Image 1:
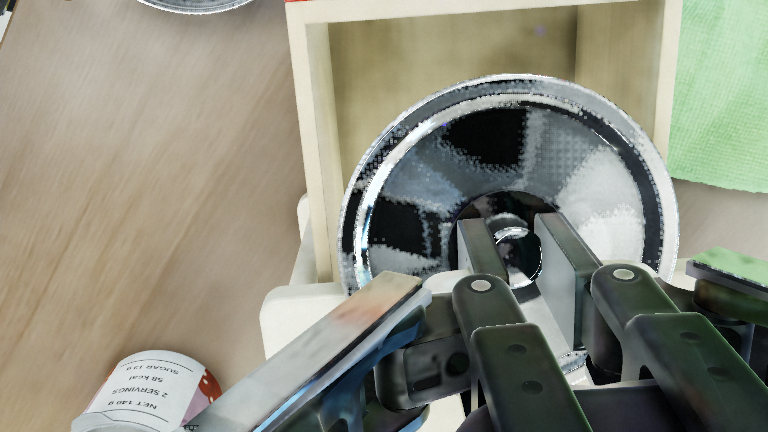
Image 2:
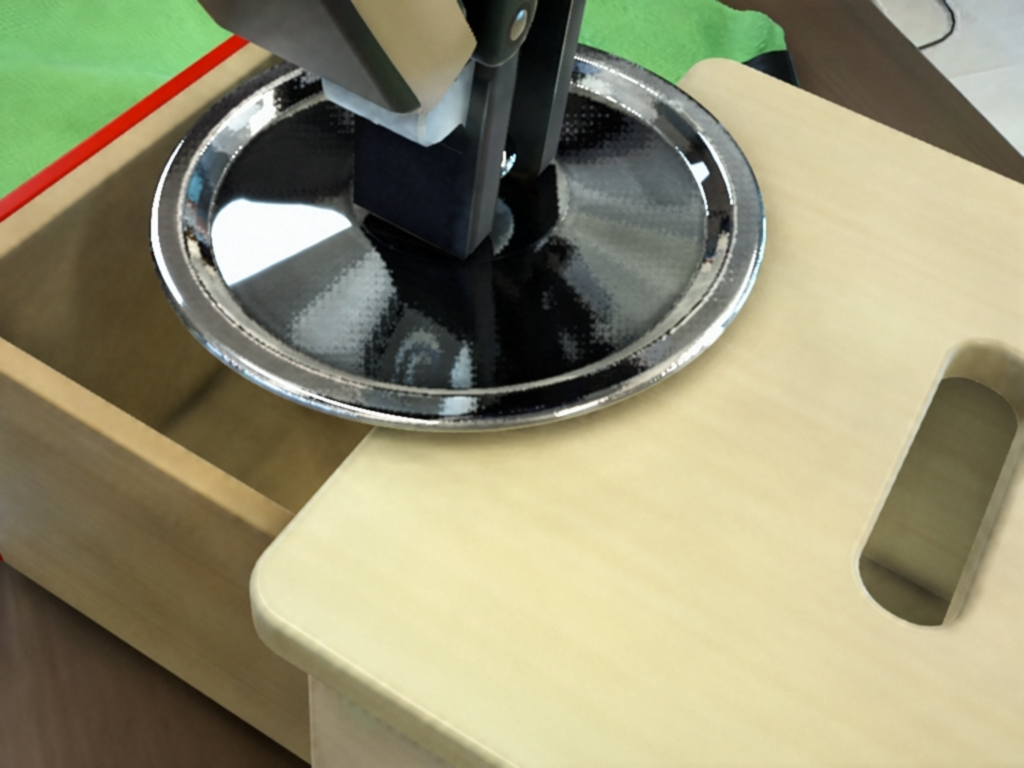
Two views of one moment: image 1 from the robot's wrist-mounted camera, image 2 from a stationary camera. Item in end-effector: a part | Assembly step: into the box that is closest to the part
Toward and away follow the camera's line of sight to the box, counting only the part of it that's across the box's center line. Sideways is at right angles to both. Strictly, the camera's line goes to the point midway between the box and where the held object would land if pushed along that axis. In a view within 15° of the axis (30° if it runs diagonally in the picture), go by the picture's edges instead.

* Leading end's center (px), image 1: (505, 245)
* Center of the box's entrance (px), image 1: (486, 198)
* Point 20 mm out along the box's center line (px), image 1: (498, 221)
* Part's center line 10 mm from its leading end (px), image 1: (512, 256)
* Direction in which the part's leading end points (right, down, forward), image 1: [0.00, -0.25, 0.97]
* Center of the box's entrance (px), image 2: (403, 271)
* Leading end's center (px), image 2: (460, 207)
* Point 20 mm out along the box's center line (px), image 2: (409, 186)
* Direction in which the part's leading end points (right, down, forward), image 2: [-0.02, 0.67, 0.75]
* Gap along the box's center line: 18.6 mm
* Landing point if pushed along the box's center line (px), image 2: (451, 284)
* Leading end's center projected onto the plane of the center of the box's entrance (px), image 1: (493, 222)
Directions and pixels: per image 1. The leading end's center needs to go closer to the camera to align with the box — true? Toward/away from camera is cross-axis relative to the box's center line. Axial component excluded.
Yes
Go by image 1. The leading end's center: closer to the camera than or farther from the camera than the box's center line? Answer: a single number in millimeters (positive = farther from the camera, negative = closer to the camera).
8.7
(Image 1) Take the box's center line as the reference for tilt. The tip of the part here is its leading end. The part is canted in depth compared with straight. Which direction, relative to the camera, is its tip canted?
Away from the camera
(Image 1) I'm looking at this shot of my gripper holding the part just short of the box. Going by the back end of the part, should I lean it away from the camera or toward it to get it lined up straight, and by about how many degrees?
Away from the camera, 6.0°
